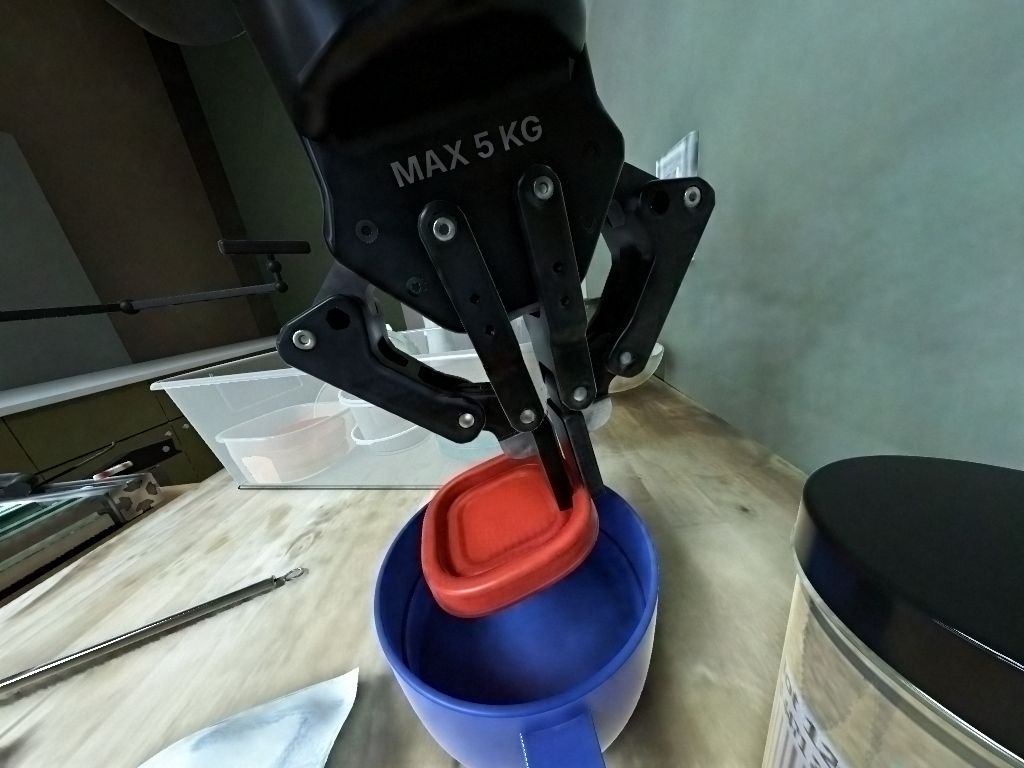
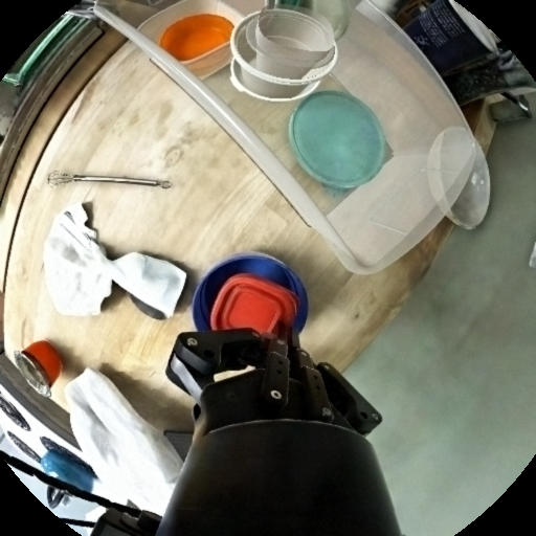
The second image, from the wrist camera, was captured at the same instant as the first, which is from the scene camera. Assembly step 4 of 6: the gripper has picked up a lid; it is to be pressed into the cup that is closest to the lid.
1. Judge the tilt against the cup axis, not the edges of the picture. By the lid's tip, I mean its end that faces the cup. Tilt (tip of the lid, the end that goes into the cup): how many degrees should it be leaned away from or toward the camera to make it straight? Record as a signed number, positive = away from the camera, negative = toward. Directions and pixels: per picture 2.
-6°
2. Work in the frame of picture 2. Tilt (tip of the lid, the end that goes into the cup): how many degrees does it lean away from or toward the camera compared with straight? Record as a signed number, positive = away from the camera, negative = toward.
6°
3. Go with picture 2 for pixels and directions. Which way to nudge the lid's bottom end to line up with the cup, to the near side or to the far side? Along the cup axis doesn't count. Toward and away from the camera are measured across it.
Far side
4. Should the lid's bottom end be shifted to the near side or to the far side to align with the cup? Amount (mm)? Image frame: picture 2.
3.7 mm to the far side
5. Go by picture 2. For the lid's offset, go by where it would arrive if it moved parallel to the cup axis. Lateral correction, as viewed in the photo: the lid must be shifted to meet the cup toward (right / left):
Left
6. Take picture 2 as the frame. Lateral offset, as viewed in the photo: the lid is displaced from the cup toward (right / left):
Right
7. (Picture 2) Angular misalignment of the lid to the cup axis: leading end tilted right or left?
Right
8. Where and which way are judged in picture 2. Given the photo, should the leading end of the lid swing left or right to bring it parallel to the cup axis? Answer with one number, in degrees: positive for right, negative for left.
-11
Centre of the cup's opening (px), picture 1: (513, 540)
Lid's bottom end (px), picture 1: (510, 516)
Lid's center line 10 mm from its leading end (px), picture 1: (502, 498)
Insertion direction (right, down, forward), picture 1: [0.14, 0.94, 0.30]
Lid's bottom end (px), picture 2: (255, 313)
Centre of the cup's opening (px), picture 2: (251, 314)
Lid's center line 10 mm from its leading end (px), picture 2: (253, 318)
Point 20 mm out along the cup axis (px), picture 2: (252, 325)
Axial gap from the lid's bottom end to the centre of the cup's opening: 7.6 mm
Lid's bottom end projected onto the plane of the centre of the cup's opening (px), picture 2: (254, 310)
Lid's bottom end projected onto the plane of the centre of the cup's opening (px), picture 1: (512, 530)
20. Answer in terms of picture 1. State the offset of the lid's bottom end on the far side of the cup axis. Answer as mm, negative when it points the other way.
5.2
